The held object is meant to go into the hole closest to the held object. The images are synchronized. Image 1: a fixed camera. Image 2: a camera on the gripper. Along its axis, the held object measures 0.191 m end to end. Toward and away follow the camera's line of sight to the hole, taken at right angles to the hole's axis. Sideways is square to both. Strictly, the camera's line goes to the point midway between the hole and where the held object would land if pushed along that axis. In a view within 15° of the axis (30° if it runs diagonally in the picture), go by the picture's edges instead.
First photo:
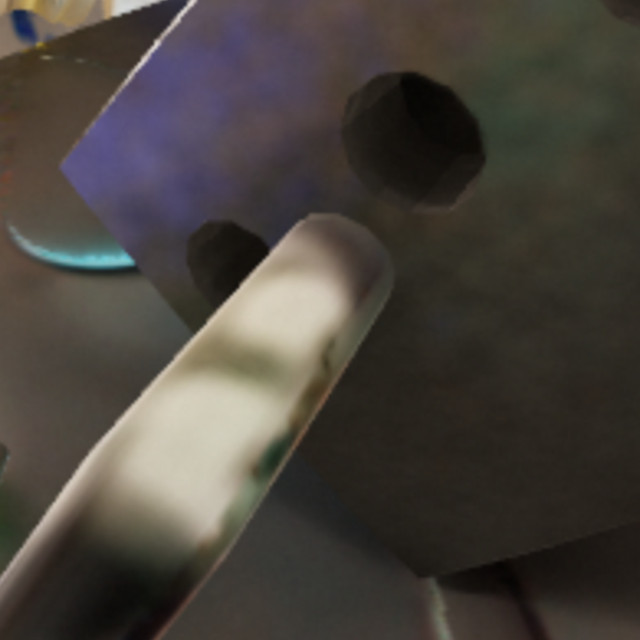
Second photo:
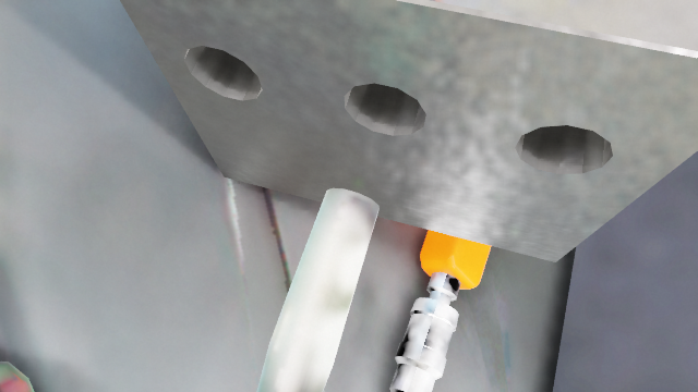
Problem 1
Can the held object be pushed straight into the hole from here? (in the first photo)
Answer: No. Swing the held object's tail end 4° to the left and 3° nearer to the camera, pivoting on its leading end. Shift the held object 3.1 mm to the left. Then slide it straight in.
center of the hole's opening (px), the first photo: (410, 145)
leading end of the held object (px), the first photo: (341, 261)
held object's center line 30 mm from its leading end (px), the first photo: (154, 498)
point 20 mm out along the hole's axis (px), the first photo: (323, 232)
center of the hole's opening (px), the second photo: (384, 111)
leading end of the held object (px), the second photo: (353, 200)
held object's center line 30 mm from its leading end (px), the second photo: (300, 352)
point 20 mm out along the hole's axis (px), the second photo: (357, 196)
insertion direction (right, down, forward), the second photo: [0.28, -0.88, 0.39]
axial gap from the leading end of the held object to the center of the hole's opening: 19.5 mm
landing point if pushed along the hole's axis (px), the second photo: (378, 119)
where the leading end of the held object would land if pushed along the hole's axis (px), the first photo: (422, 173)
